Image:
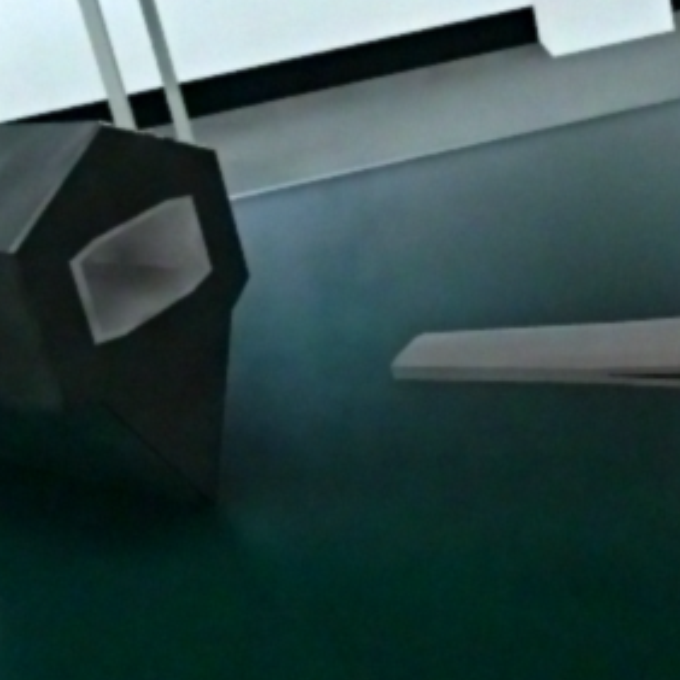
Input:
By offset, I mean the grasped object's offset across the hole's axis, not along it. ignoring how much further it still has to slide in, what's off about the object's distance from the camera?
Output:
it's too close

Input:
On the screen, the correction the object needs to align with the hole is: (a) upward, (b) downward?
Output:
(a) upward

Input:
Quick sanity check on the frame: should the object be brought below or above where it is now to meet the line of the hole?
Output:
Above

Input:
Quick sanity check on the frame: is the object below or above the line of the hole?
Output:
Below

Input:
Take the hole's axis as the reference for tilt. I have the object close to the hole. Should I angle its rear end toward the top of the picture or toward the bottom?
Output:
Bottom

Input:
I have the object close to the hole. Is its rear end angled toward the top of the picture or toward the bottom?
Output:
Top
